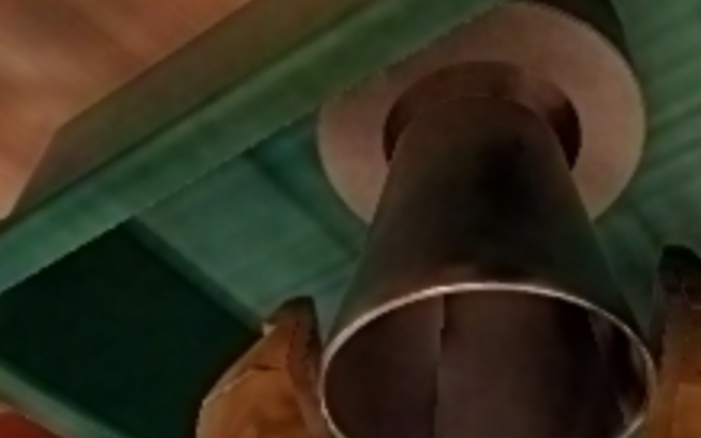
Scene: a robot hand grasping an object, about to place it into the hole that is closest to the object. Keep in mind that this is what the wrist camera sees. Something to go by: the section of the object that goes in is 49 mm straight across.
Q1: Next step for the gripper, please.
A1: It's lined up and straight, so slide it straight in.
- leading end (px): [477, 157]
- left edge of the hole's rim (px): [383, 149]
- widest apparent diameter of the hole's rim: 198 px
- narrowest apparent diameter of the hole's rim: 155 px
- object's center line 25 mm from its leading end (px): [480, 222]
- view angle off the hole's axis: 38.9 degrees
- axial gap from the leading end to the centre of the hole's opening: 5.4 mm
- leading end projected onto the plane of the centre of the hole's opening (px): [477, 145]
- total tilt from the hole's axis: 0.6 degrees
